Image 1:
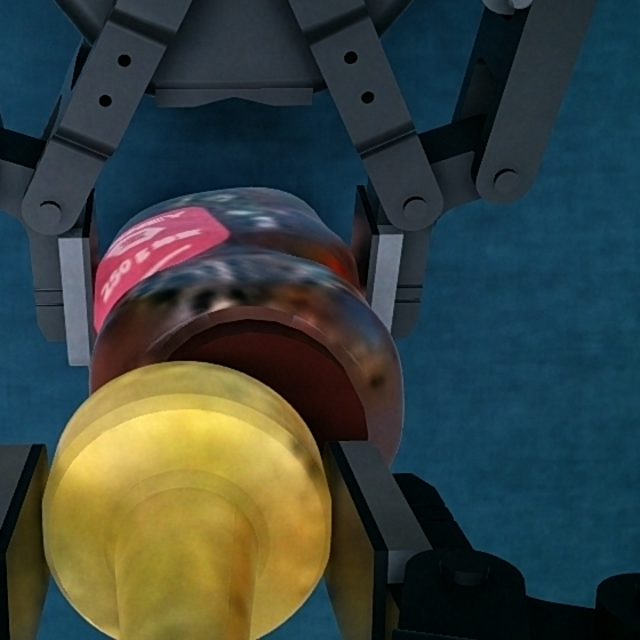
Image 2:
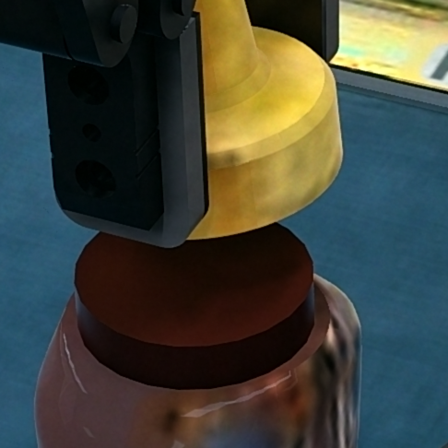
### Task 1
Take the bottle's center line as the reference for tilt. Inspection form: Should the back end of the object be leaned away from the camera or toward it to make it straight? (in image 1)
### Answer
The back end should be leaned 3.5° toward the camera.
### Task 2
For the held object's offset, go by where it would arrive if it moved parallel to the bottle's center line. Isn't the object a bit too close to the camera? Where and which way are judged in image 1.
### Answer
No
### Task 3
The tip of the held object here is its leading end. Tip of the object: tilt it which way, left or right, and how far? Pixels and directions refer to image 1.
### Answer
1.7° to the left
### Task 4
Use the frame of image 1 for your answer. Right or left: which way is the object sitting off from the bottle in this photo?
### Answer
left
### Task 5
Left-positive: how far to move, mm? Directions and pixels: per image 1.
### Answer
-11.9 mm
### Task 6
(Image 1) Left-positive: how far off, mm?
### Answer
11.9 mm
